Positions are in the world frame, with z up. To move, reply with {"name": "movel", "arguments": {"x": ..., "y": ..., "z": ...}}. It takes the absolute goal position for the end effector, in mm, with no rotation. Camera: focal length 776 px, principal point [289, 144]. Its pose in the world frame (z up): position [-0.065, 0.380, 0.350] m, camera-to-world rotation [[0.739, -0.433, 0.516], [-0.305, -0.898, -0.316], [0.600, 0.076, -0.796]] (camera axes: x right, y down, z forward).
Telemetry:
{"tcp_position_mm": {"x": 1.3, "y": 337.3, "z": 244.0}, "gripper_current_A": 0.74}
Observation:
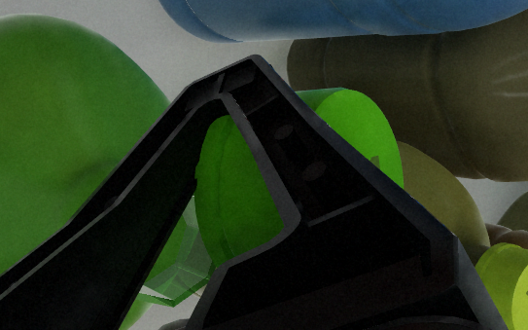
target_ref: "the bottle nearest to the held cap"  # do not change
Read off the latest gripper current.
0.74 A

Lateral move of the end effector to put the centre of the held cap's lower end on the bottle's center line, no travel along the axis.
{"name": "movel", "arguments": {"x": -3.4, "y": 322.8, "z": 244.0}}

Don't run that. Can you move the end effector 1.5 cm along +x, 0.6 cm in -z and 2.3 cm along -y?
{"name": "movel", "arguments": {"x": 16.3, "y": 314.3, "z": 238.0}}
